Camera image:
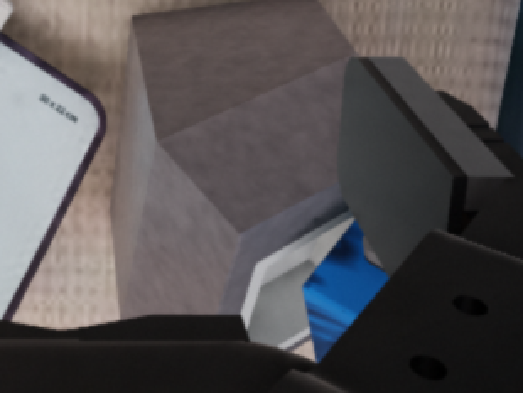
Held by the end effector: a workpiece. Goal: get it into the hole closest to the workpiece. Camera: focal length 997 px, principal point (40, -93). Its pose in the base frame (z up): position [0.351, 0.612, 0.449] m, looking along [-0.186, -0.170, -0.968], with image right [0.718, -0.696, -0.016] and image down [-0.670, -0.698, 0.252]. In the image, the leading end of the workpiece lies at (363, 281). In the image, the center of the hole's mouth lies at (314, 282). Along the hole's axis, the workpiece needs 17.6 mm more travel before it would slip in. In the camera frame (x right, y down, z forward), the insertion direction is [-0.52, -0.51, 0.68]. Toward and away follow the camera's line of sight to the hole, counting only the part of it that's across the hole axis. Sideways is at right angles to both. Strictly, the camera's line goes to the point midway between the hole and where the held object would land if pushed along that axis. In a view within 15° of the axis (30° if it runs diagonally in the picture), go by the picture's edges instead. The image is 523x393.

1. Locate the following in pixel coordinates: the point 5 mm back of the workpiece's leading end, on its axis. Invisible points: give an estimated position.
(375, 288)
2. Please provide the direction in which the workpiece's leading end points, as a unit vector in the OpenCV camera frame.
[-0.66, -0.21, 0.72]
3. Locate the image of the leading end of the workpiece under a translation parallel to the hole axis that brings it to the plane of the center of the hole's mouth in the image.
(327, 245)
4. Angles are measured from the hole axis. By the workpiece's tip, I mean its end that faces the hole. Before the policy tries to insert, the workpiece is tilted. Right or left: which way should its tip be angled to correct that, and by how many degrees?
Right, 18 degrees
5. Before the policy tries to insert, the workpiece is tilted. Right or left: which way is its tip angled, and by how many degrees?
Left, 18 degrees
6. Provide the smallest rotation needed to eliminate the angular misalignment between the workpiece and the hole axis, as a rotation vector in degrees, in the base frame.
[4, -15, -12]
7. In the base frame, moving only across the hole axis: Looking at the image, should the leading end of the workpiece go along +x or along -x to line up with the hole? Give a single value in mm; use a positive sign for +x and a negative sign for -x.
-16.1
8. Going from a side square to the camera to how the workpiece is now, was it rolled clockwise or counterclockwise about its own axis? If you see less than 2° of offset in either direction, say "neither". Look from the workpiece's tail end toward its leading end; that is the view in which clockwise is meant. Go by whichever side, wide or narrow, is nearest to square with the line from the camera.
clockwise
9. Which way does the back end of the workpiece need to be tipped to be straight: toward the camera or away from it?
The back end needs to be tipped away from the camera.
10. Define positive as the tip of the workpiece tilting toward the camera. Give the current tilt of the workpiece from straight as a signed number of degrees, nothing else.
-7
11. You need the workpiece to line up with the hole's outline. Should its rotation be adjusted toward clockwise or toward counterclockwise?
It should be adjusted toward clockwise.
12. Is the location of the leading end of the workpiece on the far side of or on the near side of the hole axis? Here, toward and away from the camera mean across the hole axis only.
near side
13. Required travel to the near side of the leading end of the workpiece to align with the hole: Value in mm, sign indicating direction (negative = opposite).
-19.0
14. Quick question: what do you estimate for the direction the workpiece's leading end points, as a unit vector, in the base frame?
[-0.47, 0.49, -0.74]
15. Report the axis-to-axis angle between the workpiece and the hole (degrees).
19°
